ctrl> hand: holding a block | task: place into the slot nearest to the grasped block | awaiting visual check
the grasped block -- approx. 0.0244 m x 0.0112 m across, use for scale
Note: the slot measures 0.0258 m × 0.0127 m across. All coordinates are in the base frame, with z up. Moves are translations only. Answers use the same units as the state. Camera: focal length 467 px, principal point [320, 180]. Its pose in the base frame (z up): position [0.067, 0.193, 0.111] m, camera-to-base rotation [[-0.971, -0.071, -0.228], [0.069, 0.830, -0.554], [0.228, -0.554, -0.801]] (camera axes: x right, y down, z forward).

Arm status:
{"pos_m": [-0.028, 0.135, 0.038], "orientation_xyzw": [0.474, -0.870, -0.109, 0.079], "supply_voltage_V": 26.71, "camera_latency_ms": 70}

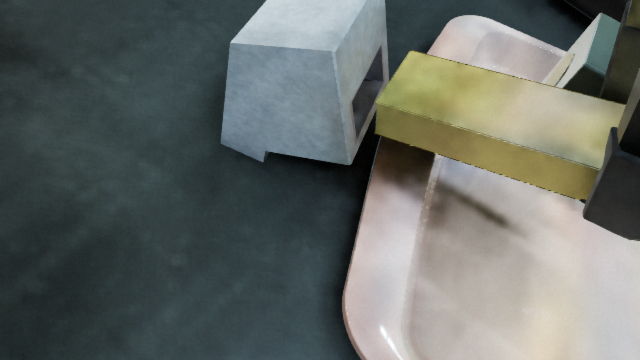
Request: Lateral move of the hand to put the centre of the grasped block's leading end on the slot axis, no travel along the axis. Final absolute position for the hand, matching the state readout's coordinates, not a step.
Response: [-0.027, 0.137, 0.039]
